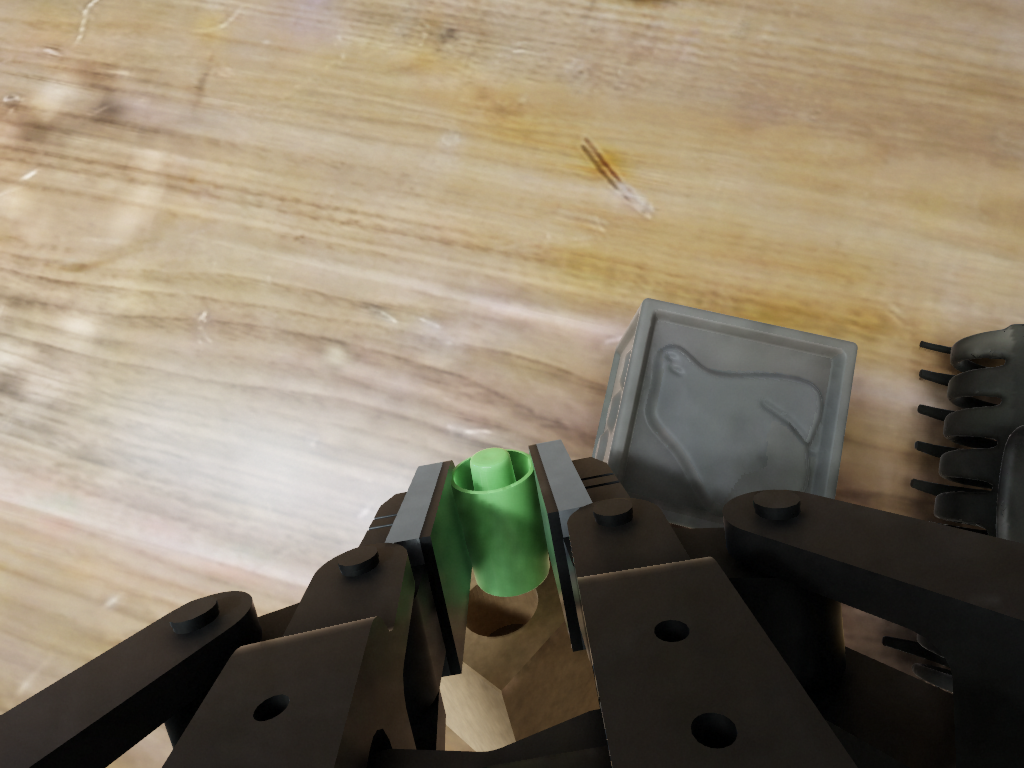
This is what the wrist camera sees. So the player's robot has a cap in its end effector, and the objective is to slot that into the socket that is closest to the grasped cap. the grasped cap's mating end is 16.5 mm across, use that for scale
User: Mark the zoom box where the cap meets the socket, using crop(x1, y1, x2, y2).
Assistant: crop(370, 350, 670, 650)
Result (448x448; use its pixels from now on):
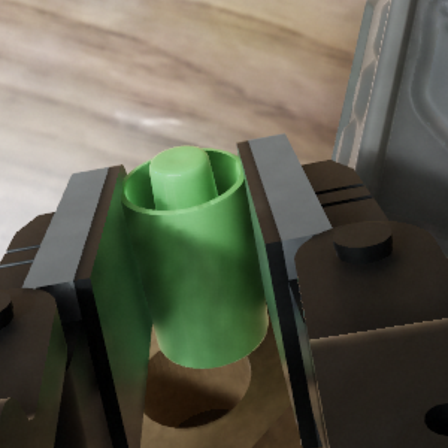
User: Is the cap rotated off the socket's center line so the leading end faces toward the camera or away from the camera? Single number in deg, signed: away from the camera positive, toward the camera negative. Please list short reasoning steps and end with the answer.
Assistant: If it were straight, the cap would be seen about 48° from end-on
It's seen about 52° from end-on
Its rear end leans 52 - 48 = 4° away from the camera, so its leading end points toward the camera
=> -4
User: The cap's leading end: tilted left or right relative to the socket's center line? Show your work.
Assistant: Leading end at (213, 329)
20 mm back along its center line: (187, 205)
If it were straight, that would be at (183, 212)
The difference has a component of 5.7 px right
At about 7.73 px/mm, that's 5.7 / 7.73 = 0.7 mm
Its rear end leans asin(0.7 / 20) = 2° that way, so its leading end points left
=> left
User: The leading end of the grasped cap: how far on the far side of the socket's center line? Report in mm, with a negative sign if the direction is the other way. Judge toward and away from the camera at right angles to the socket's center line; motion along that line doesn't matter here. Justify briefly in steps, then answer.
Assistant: Leading end at (213, 329), socket at (193, 379)
Gap along the axis ≈ 12.0 mm
Pushed straight in, it lands at (228, 392)
Its miss has a component of 22.8 px toward the camera
Scale that way ≈ 5.21 px/mm
Offset = 22.8 / 5.21 = 4.4 mm
=> -4.4
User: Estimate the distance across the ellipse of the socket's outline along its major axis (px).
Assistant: 118
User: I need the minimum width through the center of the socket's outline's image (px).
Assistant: 88
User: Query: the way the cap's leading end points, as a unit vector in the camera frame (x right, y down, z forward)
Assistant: [0.17, 0.92, 0.34]
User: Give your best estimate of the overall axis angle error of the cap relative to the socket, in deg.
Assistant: 4
